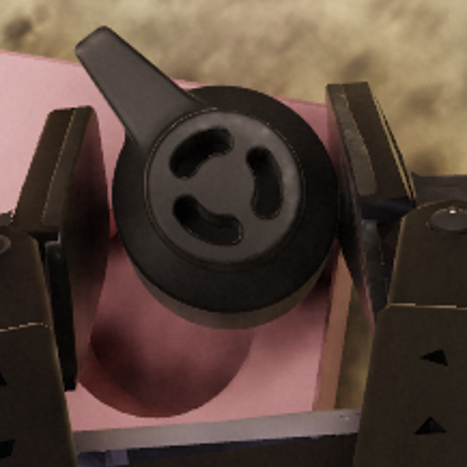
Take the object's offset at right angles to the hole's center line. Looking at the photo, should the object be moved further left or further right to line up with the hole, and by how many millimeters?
Further left, 12.4 mm

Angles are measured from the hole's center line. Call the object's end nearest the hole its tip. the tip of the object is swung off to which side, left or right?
left

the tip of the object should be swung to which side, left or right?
right

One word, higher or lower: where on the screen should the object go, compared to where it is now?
lower

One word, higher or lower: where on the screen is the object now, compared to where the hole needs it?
higher

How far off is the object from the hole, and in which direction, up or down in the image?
11.5 mm up

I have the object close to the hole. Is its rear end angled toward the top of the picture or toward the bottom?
Top

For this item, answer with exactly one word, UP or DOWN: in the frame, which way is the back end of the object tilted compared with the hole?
UP

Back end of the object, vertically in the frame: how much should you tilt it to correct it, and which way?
5°, down
